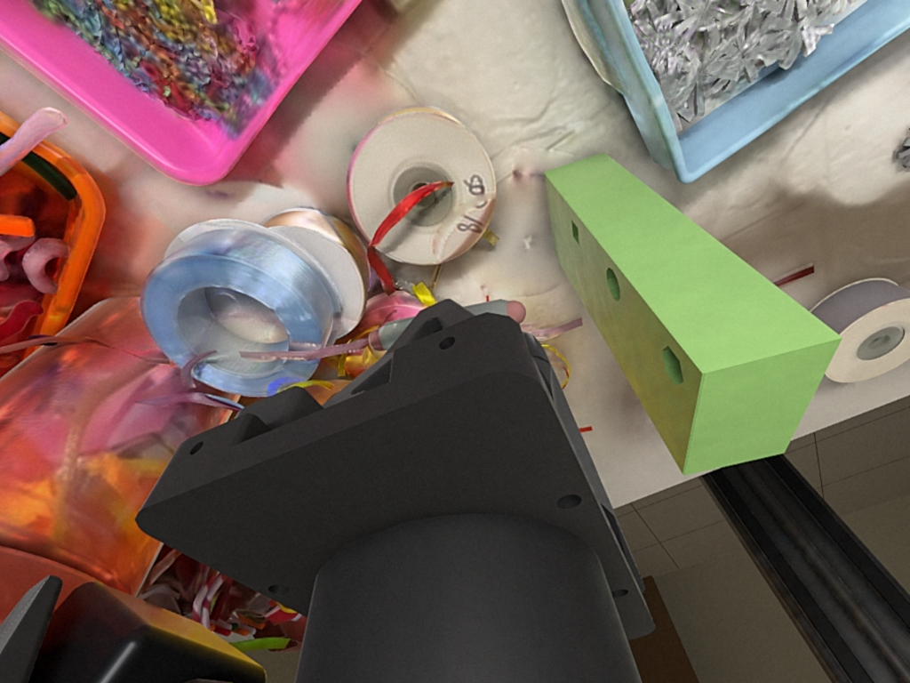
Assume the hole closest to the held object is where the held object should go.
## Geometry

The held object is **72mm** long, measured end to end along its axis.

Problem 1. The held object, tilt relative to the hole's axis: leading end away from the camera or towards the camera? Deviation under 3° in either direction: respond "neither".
Towards
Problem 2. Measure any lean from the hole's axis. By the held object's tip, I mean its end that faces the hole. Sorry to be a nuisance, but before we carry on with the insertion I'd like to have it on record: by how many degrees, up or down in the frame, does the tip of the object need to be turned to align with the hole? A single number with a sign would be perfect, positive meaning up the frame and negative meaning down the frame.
+5°
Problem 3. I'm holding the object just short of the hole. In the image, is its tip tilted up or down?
Down
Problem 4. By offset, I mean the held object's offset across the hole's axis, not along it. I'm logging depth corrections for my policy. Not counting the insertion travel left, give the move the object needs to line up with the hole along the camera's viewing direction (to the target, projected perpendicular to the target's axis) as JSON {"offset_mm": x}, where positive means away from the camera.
{"offset_mm": 4}
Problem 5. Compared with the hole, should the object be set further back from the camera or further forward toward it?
Further back
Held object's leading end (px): (525, 310)
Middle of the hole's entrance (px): (613, 284)
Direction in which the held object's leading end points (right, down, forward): [0.87, -0.15, -0.47]
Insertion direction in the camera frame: [0.96, -0.27, -0.12]
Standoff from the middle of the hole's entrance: 33 mm
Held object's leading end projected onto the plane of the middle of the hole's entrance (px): (616, 284)
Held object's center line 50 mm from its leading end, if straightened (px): (394, 348)
